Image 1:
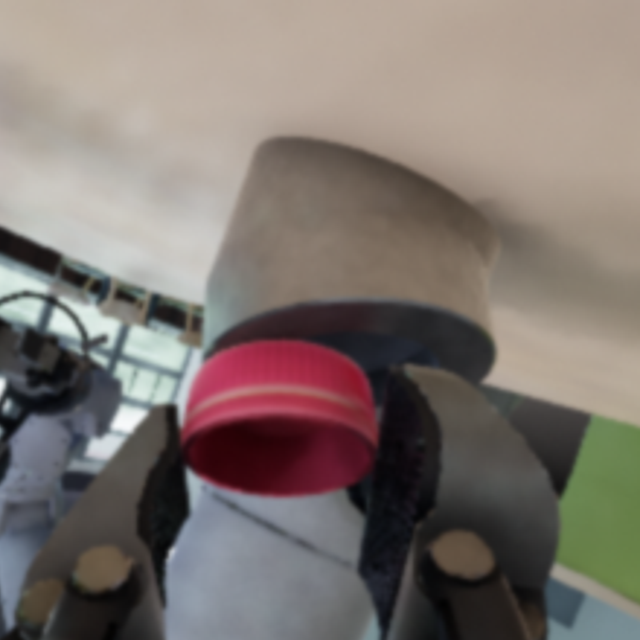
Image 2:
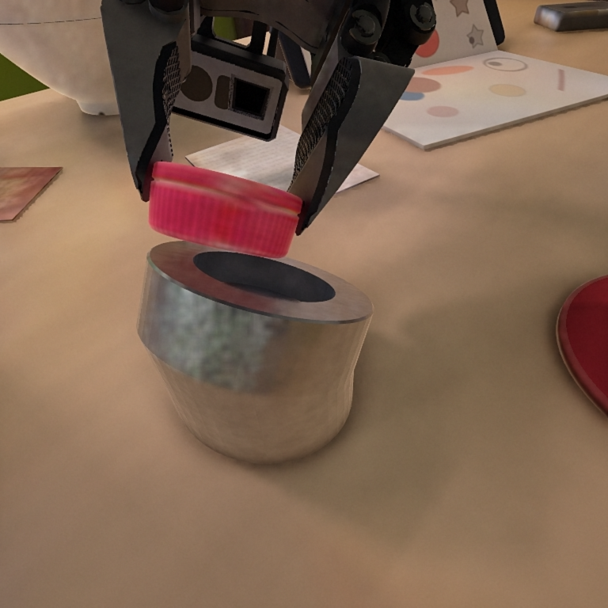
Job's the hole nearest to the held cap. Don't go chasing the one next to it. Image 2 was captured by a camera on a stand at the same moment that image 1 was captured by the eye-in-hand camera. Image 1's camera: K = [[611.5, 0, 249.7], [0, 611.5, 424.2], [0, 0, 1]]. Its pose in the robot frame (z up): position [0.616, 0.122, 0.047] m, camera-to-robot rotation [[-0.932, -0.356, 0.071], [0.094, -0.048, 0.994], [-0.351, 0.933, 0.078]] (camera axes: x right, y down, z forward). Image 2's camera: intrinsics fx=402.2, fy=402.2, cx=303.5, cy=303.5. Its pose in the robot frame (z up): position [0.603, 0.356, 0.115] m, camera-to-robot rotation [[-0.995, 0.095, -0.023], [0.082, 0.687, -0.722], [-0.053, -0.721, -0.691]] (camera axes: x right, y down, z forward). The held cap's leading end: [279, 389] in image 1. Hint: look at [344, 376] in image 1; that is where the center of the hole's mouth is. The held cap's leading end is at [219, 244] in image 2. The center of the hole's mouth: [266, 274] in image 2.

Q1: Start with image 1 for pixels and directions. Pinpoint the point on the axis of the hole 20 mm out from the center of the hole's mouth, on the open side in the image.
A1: [347, 460]
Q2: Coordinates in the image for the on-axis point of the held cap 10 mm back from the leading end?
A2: [279, 428]
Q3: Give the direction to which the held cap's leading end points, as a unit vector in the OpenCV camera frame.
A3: [0.04, -0.88, 0.48]
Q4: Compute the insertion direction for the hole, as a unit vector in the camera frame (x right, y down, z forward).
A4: [0.02, -0.94, 0.35]
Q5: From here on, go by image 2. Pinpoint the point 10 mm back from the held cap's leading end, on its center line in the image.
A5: [226, 209]
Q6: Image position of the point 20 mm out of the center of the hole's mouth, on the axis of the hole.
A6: [283, 206]
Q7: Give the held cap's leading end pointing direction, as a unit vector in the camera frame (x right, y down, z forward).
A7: [-0.23, 0.96, 0.16]
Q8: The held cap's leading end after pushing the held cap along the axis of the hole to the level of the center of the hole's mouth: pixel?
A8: [216, 259]
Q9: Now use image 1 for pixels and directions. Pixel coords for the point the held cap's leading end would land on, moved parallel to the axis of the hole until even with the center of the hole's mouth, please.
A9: [279, 369]
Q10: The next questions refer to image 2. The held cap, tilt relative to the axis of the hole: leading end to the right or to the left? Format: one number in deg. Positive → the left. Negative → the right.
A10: -1
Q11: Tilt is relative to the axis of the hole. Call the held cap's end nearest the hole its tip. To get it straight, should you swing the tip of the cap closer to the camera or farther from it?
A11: farther
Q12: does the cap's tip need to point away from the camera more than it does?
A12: yes
